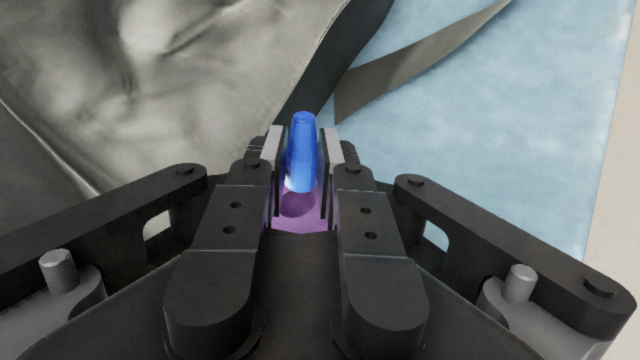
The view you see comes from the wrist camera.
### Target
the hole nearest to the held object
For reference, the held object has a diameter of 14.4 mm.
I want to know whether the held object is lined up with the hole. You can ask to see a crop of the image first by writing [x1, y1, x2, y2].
[230, 70, 410, 250]
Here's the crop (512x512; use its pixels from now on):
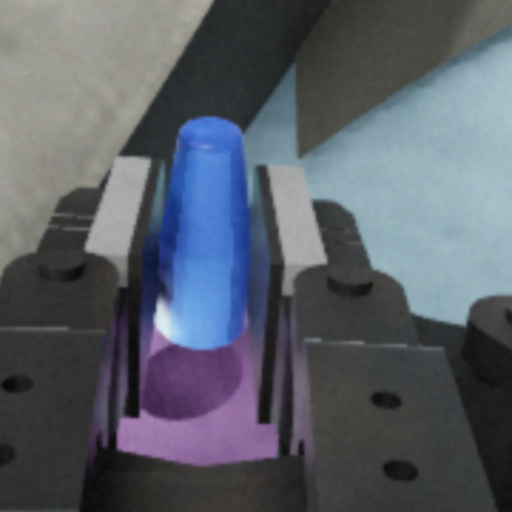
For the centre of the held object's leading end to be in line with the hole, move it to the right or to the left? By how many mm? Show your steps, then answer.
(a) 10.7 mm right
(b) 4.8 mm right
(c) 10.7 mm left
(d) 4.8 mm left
Leading end at (200, 321), hole at (187, 377)
Gap along the axis ≈ 12.7 mm
Pushed straight in, it lands at (217, 376)
Its miss has a component of 28.6 px to the right
Scale that way ≈ 6.02 px/mm
Offset = 28.6 / 6.02 = 4.8 mm
Answer: d
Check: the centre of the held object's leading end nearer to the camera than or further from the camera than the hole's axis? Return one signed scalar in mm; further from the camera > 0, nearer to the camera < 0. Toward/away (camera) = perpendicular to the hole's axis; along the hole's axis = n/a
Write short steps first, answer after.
Leading end at (200, 321), hole at (187, 377)
Gap along the axis ≈ 12.7 mm
Pushed straight in, it lands at (217, 376)
Its miss has a component of 7.8 px nearer to the camera
Scale that way ≈ 4.16 px/mm
Offset = 7.8 / 4.16 = 1.9 mm
Answer: -1.9
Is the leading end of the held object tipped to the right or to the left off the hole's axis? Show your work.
Leading end at (200, 321)
30 mm back along its center line: (210, 152)
If it were straight, that would be at (153, 162)
The difference has a component of 58.4 px to the right
At about 7.24 px/mm, that's 58.4 / 7.24 = 8.1 mm
Its tail end leans asin(8.1 / 30) = 16° that way, so its leading end points to the left
Answer: Left
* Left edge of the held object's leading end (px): (155, 325)
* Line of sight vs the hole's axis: 46 degrees
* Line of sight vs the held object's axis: 52 degrees
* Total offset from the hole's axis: 5.1 mm
